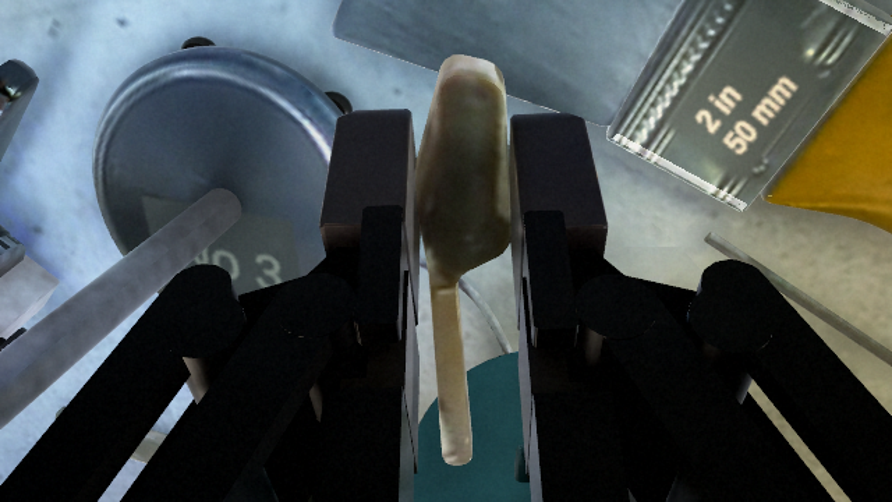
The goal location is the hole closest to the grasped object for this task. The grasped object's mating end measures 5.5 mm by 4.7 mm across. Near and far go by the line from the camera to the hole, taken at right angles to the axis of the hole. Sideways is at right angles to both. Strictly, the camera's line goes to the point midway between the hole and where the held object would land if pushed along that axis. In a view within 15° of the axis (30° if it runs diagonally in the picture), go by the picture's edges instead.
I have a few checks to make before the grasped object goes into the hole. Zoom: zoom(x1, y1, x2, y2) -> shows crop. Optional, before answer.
zoom(330, 232, 600, 502)
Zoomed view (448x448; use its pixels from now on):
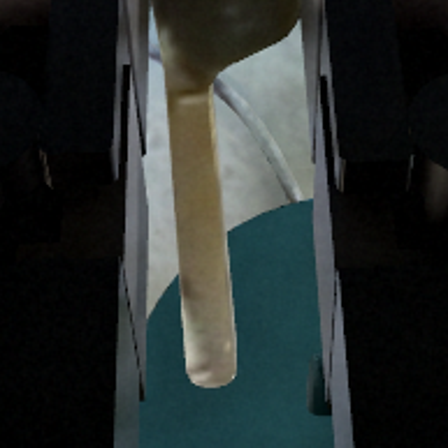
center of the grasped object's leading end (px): (212, 367)
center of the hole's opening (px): (337, 383)
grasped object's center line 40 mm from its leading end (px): (187, 39)
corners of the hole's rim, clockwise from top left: (309, 351), (369, 352), (366, 417), (304, 415)
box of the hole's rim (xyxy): [304, 351, 369, 417]
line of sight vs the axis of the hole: 24 degrees
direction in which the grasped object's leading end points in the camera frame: [0.06, 0.79, 0.62]
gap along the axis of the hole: 30.2 mm
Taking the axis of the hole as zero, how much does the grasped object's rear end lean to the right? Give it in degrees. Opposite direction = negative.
14
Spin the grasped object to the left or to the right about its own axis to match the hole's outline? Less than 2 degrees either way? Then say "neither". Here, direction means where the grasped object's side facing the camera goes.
left
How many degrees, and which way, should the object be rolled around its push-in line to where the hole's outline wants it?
9° clockwise.
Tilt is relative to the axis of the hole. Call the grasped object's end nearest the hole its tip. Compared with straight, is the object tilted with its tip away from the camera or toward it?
It's tilted with its tip toward the camera.
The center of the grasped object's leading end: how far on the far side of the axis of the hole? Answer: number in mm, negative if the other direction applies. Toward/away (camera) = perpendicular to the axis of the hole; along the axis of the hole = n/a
-7.0
